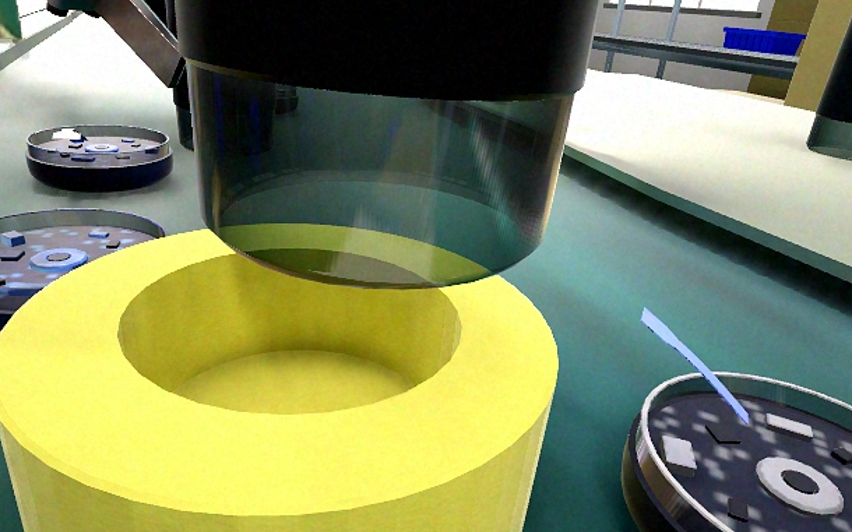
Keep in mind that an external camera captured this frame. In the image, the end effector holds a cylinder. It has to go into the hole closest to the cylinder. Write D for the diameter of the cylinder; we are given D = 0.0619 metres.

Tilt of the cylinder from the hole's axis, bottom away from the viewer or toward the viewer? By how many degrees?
0°

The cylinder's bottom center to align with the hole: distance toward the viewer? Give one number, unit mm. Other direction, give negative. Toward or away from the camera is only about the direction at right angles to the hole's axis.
-6.7

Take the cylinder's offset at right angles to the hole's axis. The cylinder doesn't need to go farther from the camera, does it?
Yes, it does.

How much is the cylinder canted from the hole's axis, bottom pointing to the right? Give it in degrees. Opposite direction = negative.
0
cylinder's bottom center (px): (376, 223)
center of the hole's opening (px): (299, 311)
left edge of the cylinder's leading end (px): (212, 216)
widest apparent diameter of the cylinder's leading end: 325 px
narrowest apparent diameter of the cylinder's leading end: 112 px
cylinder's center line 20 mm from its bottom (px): (383, 108)
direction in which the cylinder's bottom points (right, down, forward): [-0.09, 0.91, 0.41]
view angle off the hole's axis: 61°
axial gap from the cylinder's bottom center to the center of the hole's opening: 21.9 mm
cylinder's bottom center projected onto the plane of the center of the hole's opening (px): (369, 329)
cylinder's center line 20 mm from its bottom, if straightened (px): (384, 108)
